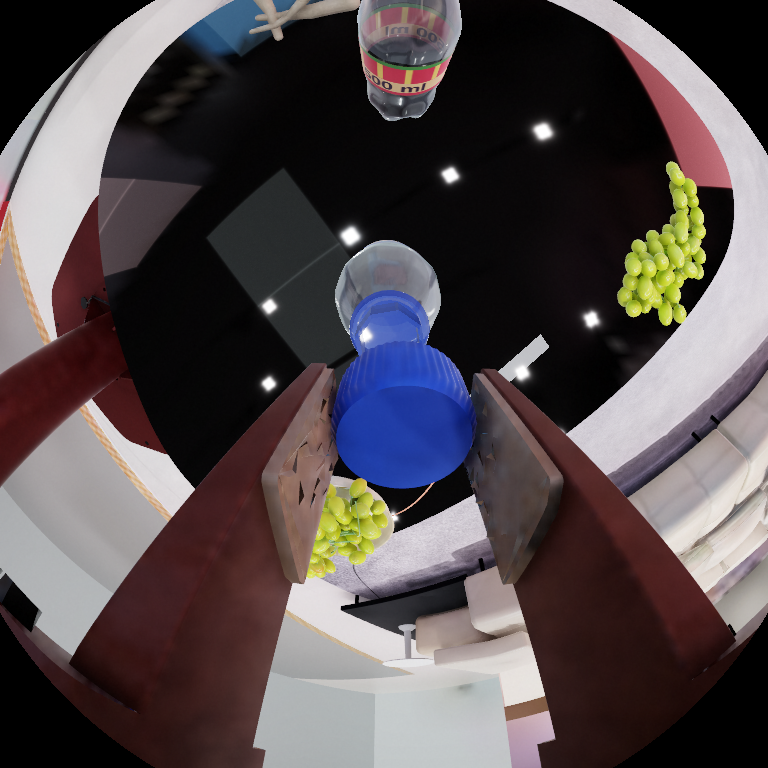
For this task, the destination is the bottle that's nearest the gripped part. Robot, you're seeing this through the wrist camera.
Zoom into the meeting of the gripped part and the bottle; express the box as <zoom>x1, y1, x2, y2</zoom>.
<zoom>300, 250, 520, 470</zoom>
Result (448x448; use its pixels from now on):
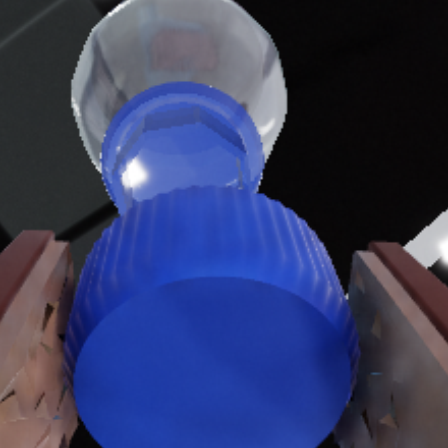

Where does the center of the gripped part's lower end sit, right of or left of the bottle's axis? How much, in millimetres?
2.3 mm right

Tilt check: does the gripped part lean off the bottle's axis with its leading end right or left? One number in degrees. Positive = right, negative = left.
+1

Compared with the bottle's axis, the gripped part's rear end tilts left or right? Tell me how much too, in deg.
1° left

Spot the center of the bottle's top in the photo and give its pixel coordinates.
(183, 192)

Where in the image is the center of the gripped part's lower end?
(207, 304)

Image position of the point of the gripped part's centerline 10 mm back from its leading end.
(211, 357)

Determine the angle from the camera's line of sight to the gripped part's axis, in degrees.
34

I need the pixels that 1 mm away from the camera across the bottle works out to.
5.5

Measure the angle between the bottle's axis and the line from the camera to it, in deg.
21

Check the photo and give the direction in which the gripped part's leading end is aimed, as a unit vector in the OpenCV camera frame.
[0.01, -0.51, 0.86]

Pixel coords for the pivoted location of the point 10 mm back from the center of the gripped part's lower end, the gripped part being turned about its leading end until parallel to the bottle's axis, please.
(212, 353)

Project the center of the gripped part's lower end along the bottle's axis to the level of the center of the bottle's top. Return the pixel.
(197, 192)
